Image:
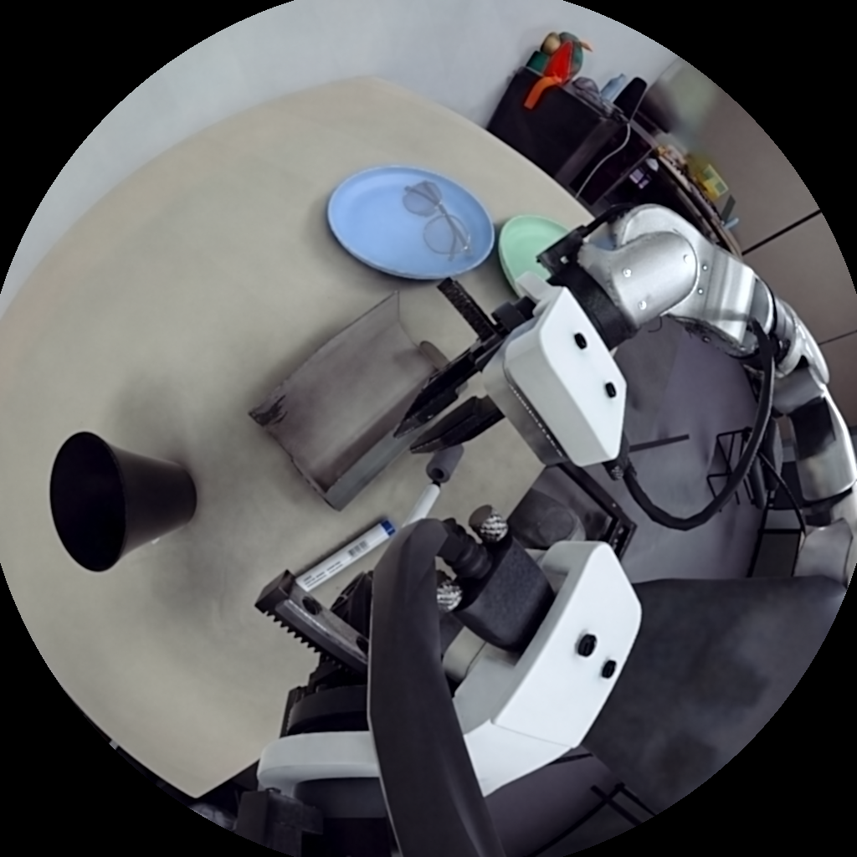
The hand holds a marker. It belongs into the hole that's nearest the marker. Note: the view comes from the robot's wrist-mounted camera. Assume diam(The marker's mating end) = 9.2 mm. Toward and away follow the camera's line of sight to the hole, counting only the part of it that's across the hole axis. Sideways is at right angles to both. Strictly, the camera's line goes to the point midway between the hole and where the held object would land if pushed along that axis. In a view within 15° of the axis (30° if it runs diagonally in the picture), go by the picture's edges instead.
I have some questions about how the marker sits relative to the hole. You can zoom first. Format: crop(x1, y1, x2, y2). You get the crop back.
crop(390, 440, 490, 540)
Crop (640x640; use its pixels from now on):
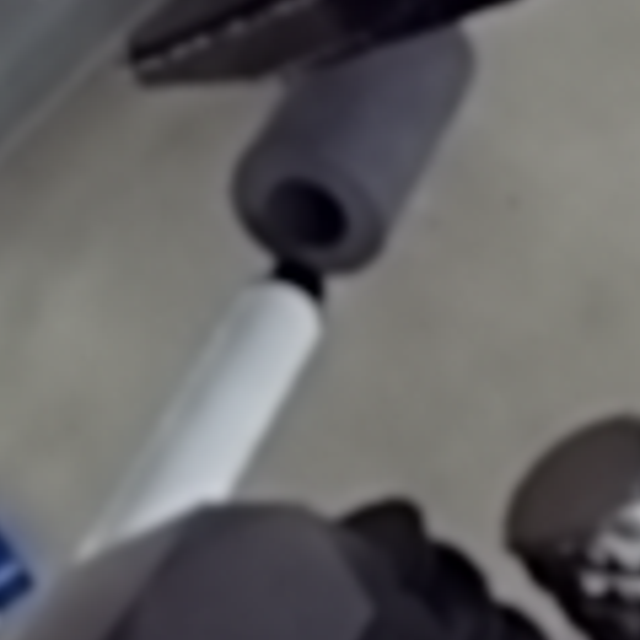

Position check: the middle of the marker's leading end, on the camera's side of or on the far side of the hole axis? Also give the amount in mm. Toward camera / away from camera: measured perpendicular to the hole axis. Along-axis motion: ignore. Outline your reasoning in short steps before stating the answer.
Leading end at [299, 282], hole at [306, 213]
Gap along the axis ≈ 5.9 mm
Pushed straight in, it lands at [318, 248]
Its miss has a component of 23.7 px away from the camera
Scale that way ≈ 6.05 px/mm
Offset = 23.7 / 6.05 = 3.9 mm
=> far side, 3.9 mm
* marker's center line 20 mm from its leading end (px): [225, 404]
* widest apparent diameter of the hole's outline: 88 px
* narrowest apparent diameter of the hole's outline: 60 px
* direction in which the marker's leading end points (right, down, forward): [0.40, -0.52, 0.76]
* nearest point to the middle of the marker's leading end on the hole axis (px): [286, 247]
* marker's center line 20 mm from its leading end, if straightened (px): [226, 405]
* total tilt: 0°
